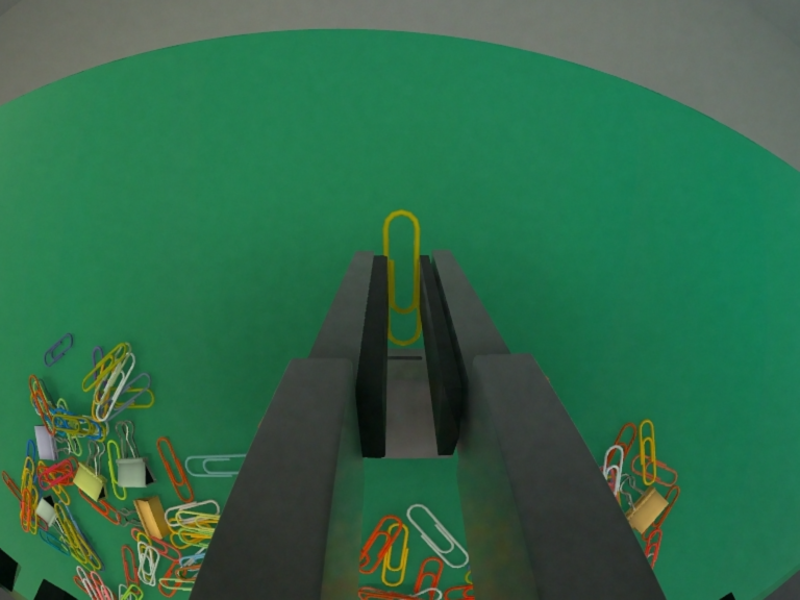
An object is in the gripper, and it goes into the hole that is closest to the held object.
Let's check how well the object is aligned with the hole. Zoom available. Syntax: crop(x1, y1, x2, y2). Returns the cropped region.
crop(320, 230, 500, 410)
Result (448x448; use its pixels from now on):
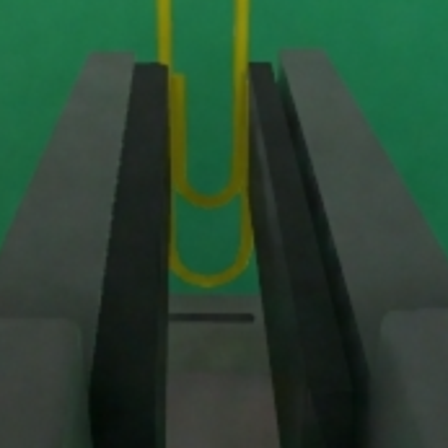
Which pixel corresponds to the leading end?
[207, 287]
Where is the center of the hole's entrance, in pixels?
[210, 317]
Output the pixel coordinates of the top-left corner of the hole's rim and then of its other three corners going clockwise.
[164, 312], [255, 313], [256, 322], [164, 322]
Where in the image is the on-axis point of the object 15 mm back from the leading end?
[208, 144]
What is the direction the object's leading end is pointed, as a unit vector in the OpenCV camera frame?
[0.00, 0.91, 0.41]
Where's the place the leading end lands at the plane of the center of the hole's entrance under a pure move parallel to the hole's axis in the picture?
[206, 332]
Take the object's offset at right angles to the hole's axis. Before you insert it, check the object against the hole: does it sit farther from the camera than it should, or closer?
Closer
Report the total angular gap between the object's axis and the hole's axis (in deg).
0.9°
